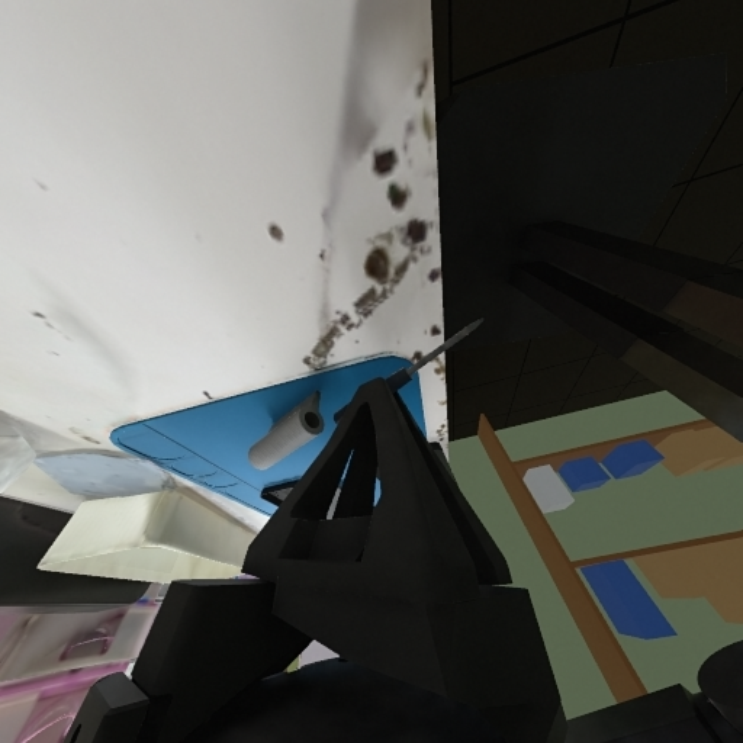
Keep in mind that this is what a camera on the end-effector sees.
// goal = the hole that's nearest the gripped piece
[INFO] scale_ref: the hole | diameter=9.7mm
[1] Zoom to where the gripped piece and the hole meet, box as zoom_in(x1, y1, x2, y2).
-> zoom_in(240, 350, 390, 500)
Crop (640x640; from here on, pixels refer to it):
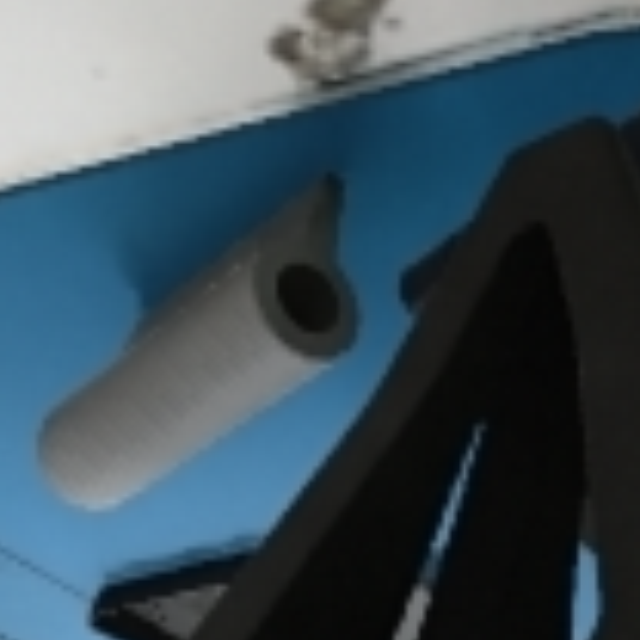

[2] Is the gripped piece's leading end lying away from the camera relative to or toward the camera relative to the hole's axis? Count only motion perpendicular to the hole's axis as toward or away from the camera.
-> away

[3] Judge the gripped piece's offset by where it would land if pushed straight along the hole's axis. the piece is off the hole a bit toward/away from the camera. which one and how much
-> away, 6.9 mm

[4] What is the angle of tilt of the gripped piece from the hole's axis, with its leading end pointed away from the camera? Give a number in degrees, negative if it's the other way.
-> -5

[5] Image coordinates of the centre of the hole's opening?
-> (309, 297)

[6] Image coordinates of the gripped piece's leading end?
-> (417, 299)

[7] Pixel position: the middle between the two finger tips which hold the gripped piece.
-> (585, 157)

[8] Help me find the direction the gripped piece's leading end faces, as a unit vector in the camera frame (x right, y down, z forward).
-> [-0.77, 0.55, 0.31]

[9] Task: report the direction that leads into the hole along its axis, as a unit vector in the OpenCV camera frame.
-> [-0.75, 0.54, 0.38]

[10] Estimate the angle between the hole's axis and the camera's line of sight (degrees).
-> 49°

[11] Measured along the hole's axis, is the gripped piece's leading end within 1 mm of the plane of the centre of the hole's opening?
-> no

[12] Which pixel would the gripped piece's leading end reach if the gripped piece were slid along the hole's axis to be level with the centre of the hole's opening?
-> (373, 328)
